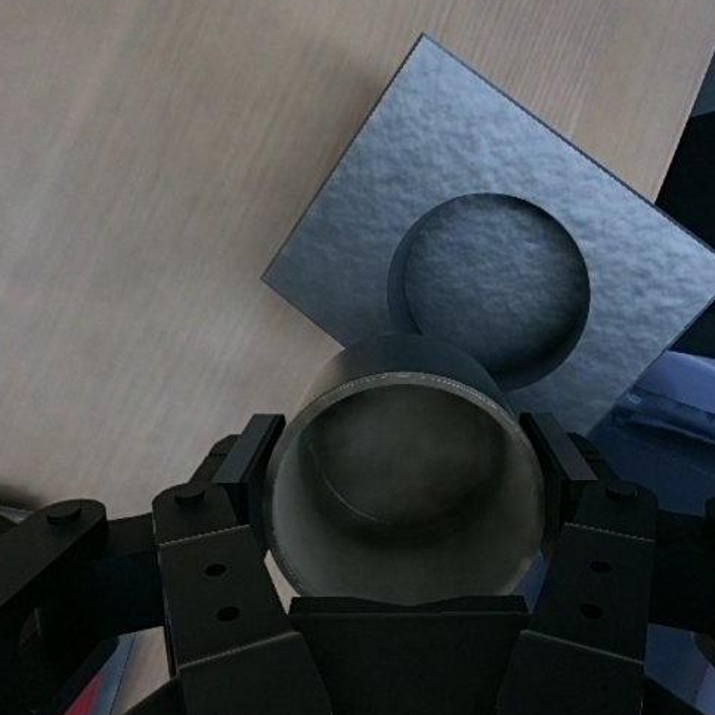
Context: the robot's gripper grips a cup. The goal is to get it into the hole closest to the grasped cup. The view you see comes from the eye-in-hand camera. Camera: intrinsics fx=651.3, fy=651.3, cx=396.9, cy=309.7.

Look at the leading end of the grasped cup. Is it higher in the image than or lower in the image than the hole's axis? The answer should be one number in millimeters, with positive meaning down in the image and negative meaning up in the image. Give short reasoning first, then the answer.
Leading end at (402, 438), hole at (484, 295)
Gap along the axis ≈ 32.1 mm
Pushed straight in, it lands at (427, 397)
Its miss has a component of 105.5 px down in the image
Scale that way ≈ 3.29 px/mm
Offset = 105.5 / 3.29 = 32.1 mm
=> 32.1

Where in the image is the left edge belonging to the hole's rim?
(386, 291)

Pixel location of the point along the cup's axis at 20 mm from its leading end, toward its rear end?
(402, 470)

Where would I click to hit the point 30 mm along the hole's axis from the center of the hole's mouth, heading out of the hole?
(469, 317)

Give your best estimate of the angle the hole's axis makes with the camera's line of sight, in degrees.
12
